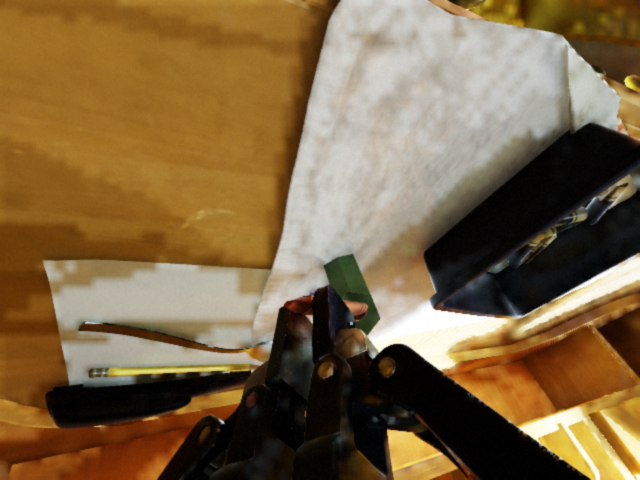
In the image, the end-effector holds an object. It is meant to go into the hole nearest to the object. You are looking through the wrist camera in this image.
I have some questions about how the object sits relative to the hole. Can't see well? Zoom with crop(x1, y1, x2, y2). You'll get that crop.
crop(310, 240, 410, 340)
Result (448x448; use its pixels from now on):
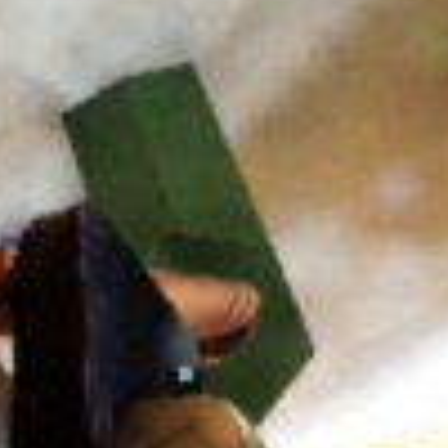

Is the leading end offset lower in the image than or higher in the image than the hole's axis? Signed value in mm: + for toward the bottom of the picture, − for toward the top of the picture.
-3

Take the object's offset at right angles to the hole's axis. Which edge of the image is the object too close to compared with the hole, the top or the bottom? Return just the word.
top

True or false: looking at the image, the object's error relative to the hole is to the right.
True

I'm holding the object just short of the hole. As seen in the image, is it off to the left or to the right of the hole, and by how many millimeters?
To the right, 2 mm
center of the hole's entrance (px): (206, 333)
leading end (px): (221, 309)
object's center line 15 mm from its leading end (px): (184, 307)
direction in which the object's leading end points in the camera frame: [0.43, 0.22, 0.87]

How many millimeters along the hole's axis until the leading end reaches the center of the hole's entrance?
Can't tell exactly from nearly end-on: probably 0 to 12 mm. A side view would settle it.
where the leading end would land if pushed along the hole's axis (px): (222, 310)
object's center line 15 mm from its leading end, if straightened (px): (215, 309)
